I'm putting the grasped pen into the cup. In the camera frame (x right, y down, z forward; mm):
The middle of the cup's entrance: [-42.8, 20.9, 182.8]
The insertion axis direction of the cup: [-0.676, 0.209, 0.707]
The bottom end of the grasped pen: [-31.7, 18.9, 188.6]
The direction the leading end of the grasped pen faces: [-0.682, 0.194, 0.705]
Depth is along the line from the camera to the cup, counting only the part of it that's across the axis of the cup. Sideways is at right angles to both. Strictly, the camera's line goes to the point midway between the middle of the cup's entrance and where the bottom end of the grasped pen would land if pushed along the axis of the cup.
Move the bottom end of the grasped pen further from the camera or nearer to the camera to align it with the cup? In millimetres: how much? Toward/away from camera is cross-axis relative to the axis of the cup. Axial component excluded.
Nearer, 12.0 mm
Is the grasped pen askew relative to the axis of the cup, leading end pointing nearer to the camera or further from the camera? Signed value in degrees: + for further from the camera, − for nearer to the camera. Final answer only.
-0.2
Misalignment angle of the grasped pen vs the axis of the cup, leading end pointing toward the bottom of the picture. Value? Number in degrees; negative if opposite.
-0.9
